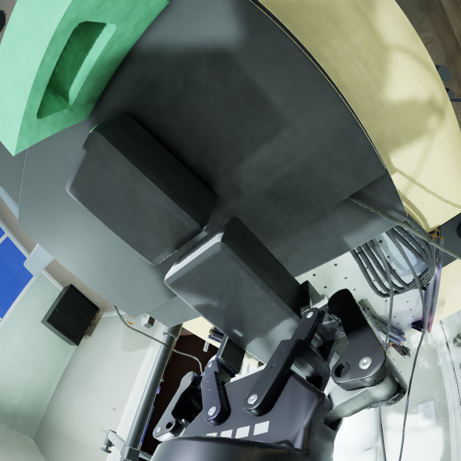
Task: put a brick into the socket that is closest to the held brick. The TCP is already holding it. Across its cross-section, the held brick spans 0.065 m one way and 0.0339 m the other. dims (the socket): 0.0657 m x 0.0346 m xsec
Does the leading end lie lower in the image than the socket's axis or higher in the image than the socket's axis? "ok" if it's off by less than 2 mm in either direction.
Lower
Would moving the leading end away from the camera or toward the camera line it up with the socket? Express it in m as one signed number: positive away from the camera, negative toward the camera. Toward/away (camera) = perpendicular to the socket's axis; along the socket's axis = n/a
-0.0216
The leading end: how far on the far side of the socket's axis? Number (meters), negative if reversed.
+0.0216
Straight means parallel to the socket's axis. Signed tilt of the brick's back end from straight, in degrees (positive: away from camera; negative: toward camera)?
-8°
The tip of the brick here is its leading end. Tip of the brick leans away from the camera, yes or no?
Yes
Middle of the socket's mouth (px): (72, 71)
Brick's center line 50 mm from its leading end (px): (245, 295)
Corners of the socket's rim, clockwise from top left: (78, 20), (119, 24), (71, 106), (34, 121)
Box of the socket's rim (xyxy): [34, 20, 119, 121]
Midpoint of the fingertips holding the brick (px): (271, 310)
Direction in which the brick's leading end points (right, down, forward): [-0.68, -0.70, -0.20]
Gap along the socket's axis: 0.1321 m
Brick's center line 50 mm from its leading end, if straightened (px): (244, 289)
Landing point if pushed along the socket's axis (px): (52, 116)
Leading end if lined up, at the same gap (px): (233, 221)
